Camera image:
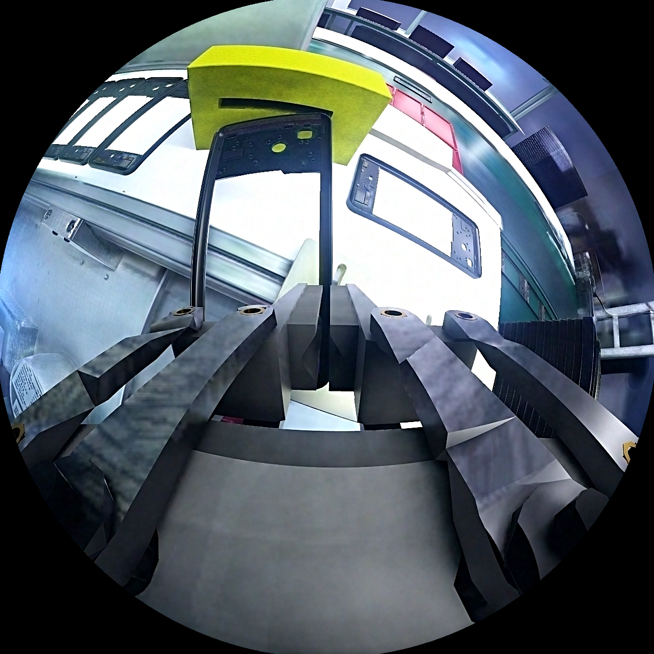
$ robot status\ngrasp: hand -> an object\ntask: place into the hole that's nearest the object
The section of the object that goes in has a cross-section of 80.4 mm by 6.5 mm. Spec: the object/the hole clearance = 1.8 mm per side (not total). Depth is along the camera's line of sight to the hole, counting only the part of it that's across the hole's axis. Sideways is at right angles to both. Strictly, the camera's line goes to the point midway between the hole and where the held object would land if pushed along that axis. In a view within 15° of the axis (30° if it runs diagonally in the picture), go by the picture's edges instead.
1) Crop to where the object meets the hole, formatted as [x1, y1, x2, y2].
[140, 0, 480, 340]
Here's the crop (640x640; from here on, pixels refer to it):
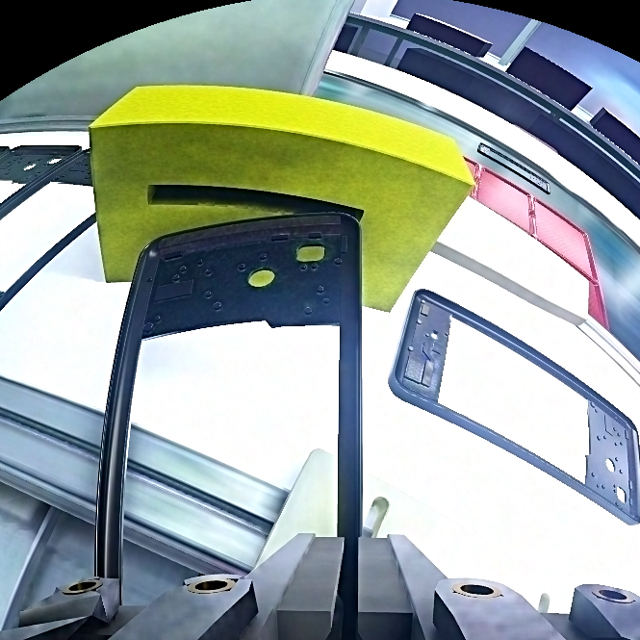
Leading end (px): (248, 224)
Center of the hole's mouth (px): (254, 200)
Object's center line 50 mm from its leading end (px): (232, 327)
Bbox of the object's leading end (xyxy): [154, 210, 347, 246]
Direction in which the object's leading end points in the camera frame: [0.00, -1.00, -0.08]
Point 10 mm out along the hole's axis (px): (251, 212)
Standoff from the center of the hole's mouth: 16.7 mm
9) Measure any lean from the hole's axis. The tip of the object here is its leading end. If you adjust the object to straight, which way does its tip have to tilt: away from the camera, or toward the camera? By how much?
Away from the camera, 9.6 degrees
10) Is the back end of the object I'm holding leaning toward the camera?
No.
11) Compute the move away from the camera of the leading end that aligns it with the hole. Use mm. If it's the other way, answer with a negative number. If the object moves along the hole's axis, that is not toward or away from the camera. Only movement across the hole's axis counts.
-1.8
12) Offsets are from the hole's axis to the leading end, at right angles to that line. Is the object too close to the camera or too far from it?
Too far
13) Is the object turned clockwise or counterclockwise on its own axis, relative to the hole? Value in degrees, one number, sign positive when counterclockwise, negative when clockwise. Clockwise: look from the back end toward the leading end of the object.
19.1
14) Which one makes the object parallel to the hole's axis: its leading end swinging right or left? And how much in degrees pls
Right, 3.2 degrees
